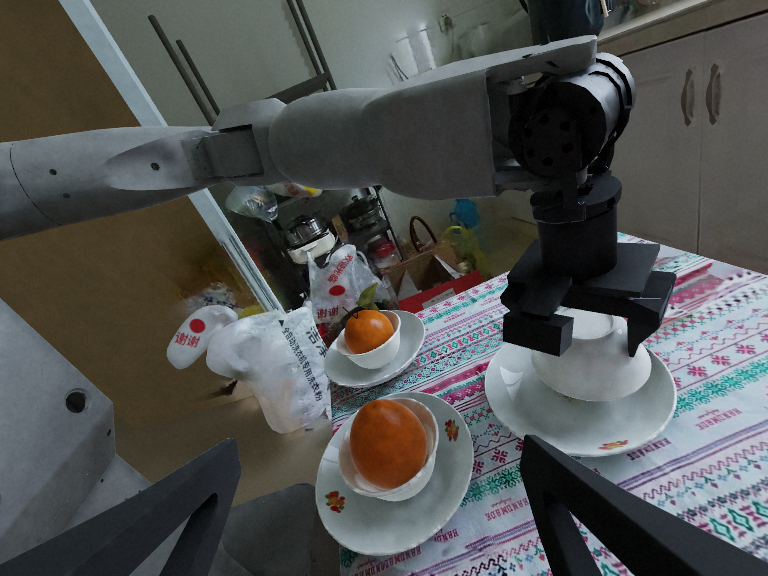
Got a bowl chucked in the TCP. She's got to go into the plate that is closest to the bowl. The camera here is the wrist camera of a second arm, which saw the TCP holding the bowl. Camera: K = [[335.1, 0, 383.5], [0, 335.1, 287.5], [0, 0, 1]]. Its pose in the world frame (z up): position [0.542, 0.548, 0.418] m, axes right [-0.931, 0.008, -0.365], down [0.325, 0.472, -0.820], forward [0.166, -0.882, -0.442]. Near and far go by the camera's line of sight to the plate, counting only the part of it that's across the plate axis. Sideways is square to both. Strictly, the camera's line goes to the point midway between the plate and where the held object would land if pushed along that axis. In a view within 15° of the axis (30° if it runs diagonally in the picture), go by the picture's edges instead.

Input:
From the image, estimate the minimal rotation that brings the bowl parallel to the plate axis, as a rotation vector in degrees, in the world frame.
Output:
[4, 1, 0]

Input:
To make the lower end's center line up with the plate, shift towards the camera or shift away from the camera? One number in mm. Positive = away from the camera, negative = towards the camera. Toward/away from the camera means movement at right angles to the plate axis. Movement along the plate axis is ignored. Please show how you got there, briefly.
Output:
Lower end at [586, 358], plate at [567, 377]
Gap along the axis ≈ 6.0 mm
Pushed straight in, it lands at [586, 362]
Its miss has a component of 15.1 px away from the camera
Scale that way ≈ 0.69 px/mm
Offset = 15.1 / 0.69 = 21.9 mm
So: -21.9

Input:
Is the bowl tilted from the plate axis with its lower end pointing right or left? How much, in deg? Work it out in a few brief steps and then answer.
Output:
Lower end at [586, 358]
50 mm back along its center line: [584, 324]
If it were straight, that would be at [581, 322]
The difference has a component of 2.4 px right
At about 1.13 px/mm, that's 2.4 / 1.13 = 2.1 mm
Its top leans asin(2.1 / 50) = 2° that way, so its lower end points left
So: Left, 2°

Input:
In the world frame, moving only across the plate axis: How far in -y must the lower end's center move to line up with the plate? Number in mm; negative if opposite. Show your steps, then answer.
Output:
Move right ≈ -20.7 mm, along [-0.93, 0.36, 0.00]
Move away from the camera ≈ -21.8 mm, along [-0.36, -0.93, 0.00]
y: -20.7 × 0.36 + -21.8 × -0.93 = 12.8 mm
So: -12.8

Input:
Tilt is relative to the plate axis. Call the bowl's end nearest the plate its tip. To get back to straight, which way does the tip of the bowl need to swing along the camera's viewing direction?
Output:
Toward the camera

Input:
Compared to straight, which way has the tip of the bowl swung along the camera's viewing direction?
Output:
Away from the camera

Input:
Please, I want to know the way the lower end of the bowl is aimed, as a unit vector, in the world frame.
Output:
[0.02, -0.08, -1.00]

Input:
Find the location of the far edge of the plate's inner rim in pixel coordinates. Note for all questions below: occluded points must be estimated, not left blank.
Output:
[561, 325]

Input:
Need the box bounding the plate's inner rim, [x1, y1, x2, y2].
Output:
[485, 325, 673, 452]

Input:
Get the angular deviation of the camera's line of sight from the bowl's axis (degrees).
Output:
42°

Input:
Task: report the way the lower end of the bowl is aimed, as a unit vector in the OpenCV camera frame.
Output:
[0.35, 0.79, 0.51]

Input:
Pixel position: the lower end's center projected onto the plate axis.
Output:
[566, 373]
